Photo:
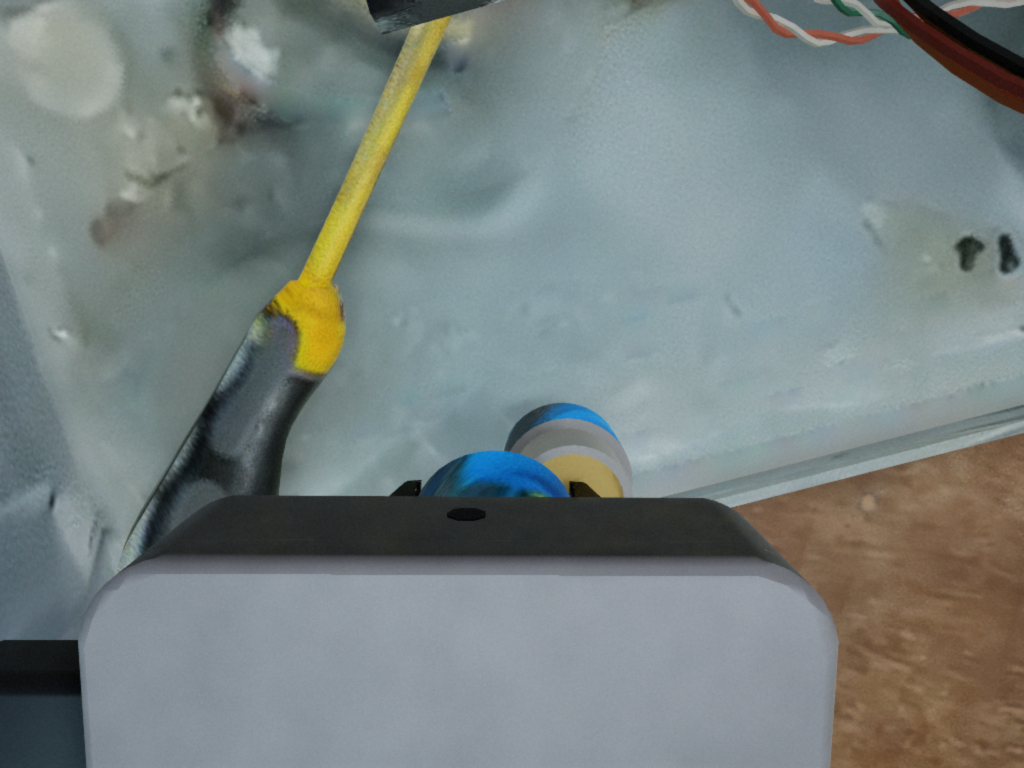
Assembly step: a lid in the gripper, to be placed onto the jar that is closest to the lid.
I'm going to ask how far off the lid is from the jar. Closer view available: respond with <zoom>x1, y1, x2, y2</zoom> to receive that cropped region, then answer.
<zoom>260, 300, 720, 760</zoom>
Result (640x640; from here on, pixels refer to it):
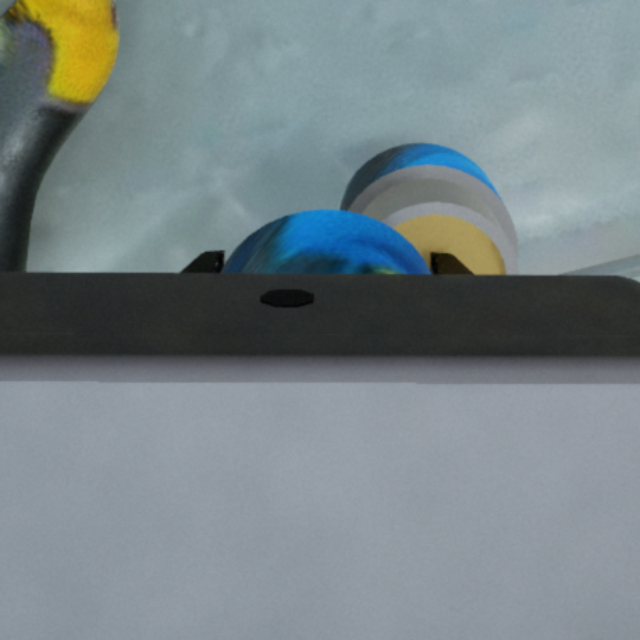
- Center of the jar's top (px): [435, 284]
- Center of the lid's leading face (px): [325, 306]
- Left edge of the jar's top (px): [349, 294]
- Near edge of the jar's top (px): [426, 201]
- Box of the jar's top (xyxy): [350, 202, 519, 365]
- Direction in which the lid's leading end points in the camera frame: [-0.02, -0.37, 0.93]
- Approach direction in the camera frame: [-0.01, -0.17, 0.99]
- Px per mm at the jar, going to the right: 6.3
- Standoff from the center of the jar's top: 10.9 mm
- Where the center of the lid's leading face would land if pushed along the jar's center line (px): [326, 284]
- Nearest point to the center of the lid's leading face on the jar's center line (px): [441, 307]
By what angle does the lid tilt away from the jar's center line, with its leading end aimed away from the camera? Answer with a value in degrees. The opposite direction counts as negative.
-12
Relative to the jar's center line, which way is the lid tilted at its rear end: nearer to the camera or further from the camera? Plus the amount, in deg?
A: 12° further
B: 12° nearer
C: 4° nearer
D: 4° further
A
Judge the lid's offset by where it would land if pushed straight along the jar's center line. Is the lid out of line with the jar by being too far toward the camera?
Yes
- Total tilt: 12°
